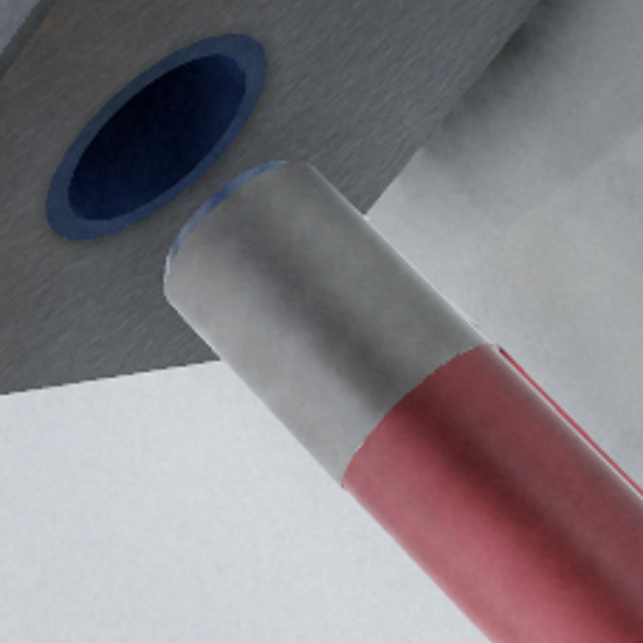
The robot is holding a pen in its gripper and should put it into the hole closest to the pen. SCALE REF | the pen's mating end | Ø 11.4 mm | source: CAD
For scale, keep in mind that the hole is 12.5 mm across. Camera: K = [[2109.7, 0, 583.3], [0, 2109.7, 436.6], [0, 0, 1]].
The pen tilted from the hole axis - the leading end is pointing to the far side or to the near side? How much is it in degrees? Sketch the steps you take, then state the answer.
Leading end at (229,222)
20 mm back along its center line: (468,469)
If it were straight, that would be at (463,474)
The difference has a component of 0.0 px to the near side
At about 3.83 px/mm, that's 0.0 / 3.83 = 0.0 mm
Its rear end leans asin(0.0 / 20) = 0° that way
So: 0°
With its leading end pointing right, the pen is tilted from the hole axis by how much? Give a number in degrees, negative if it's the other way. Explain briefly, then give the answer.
Leading end at (229,222)
20 mm back along its center line: (468,469)
If it were straight, that would be at (463,474)
The difference has a component of 6.9 px right
At about 18.18 px/mm, that's 6.9 / 18.18 = 0.4 mm
Its rear end leans asin(0.4 / 20) = 1° that way, so its leading end points left
So: -1
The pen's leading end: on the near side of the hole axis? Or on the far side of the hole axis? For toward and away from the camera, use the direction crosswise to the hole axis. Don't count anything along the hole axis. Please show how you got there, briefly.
Leading end at (229,222), hole at (159,139)
Gap along the axis ≈ 5.2 mm
Pushed straight in, it lands at (170,159)
Its miss has a component of 22.3 px to the far side
Scale that way ≈ 7.35 px/mm
Offset = 22.3 / 7.35 = 3.0 mm
So: Far side
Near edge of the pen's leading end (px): (202,194)
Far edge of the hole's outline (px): (189,172)
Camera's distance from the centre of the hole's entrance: 12.1 cm
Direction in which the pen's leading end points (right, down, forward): [-0.69, -0.70, 0.18]
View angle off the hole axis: 66°
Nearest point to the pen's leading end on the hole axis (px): (219,203)
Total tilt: 1°
